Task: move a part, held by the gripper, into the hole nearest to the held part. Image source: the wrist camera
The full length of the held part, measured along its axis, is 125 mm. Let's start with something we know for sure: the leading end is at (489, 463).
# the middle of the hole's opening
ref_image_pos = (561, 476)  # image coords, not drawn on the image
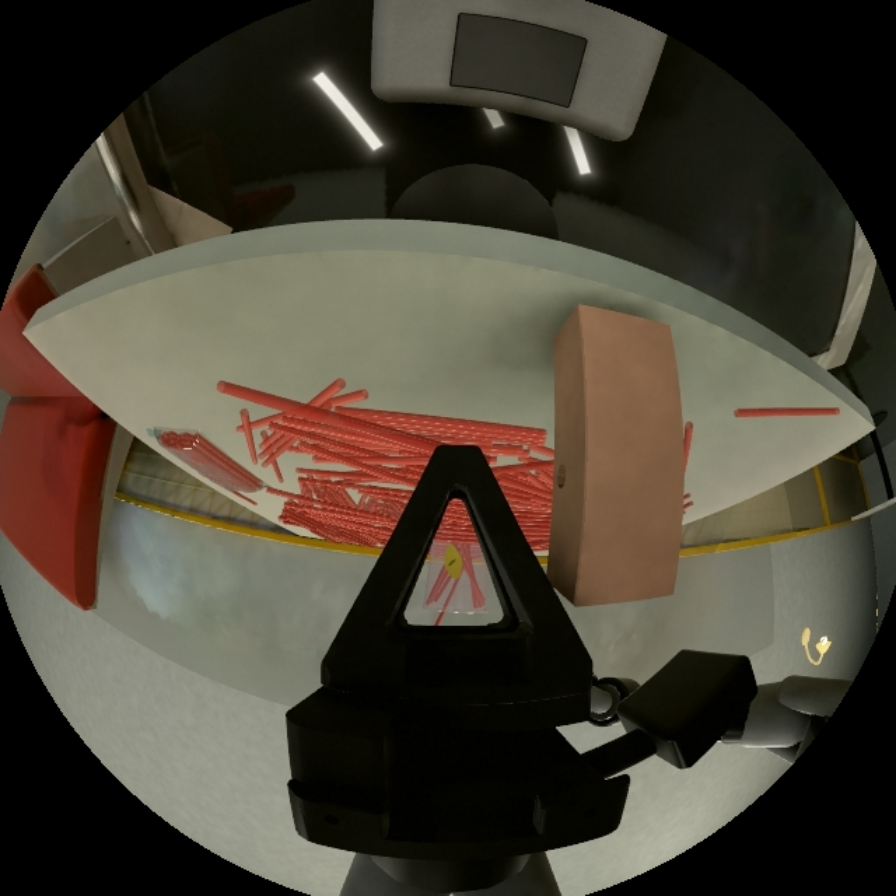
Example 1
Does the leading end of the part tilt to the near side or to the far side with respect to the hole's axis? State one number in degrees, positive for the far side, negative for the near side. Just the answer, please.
-5
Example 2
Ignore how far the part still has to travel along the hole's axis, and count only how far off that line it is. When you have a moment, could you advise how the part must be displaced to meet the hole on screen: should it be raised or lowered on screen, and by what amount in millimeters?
Lowered, 2.8 mm
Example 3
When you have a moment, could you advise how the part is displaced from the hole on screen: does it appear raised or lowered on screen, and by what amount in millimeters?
Raised, 2.8 mm
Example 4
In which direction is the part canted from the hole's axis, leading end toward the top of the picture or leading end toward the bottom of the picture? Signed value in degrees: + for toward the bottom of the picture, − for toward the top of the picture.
+12
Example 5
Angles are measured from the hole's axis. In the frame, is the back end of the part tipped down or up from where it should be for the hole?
up
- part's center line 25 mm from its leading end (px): (419, 443)
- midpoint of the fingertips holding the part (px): (457, 450)
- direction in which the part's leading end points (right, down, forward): [0.96, 0.27, -0.11]
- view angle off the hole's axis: 70°
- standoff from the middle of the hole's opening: 25.5 mm
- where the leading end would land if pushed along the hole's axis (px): (560, 467)
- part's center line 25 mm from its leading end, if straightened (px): (415, 459)
